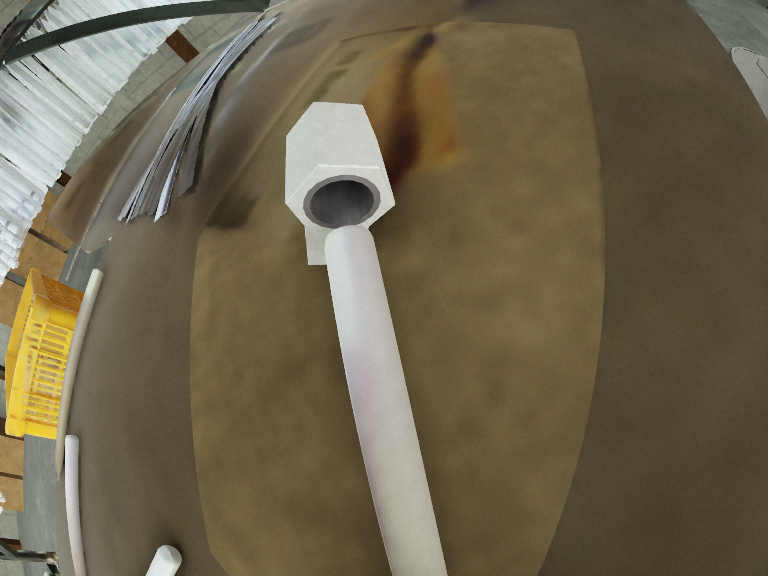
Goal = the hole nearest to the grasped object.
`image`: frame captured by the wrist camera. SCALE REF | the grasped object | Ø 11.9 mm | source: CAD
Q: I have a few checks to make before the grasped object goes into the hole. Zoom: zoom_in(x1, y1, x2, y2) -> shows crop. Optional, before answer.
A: zoom_in(110, 120, 440, 450)
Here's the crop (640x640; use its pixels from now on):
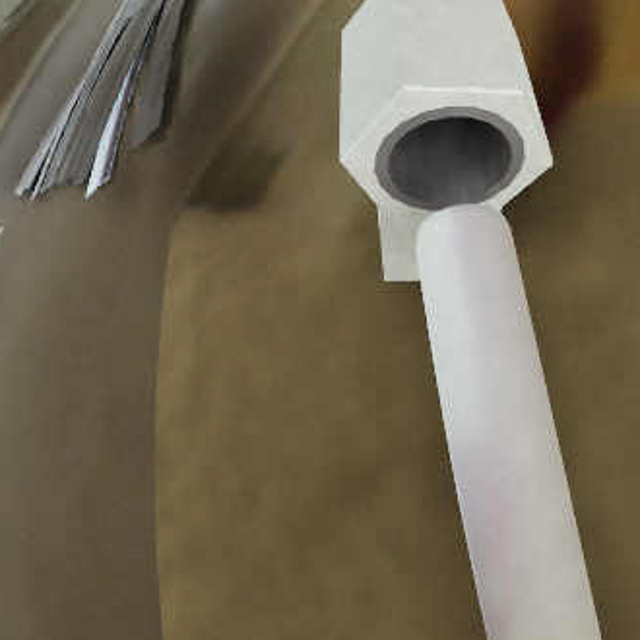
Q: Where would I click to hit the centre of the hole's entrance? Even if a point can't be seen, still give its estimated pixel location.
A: (450, 162)
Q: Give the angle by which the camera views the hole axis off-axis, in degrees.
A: 47
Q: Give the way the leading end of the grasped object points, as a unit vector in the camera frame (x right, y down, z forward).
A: [-0.21, -0.90, 0.37]
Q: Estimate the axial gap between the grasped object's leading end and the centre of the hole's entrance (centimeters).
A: 1.11
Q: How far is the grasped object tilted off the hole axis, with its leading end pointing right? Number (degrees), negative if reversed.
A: -1
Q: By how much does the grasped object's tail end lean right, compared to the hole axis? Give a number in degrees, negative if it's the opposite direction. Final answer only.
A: 1
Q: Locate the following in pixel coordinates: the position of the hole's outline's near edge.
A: (443, 117)
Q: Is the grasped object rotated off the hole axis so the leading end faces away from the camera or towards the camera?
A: towards
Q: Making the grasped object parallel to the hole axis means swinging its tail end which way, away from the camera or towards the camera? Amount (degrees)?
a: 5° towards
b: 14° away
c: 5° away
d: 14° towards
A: a
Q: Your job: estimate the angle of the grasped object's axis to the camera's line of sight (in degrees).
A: 58
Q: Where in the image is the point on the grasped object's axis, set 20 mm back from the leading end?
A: (489, 375)
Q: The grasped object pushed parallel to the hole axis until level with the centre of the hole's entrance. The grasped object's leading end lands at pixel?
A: (450, 159)
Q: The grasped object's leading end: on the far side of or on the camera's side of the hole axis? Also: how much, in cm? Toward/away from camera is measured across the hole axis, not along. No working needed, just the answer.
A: 0.06 cm to the camera's side
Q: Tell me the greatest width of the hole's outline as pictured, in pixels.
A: 125
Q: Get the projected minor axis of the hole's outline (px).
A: 84
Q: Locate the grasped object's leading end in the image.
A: (460, 224)
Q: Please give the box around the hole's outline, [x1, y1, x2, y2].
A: [387, 116, 511, 203]
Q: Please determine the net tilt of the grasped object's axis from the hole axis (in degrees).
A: 5
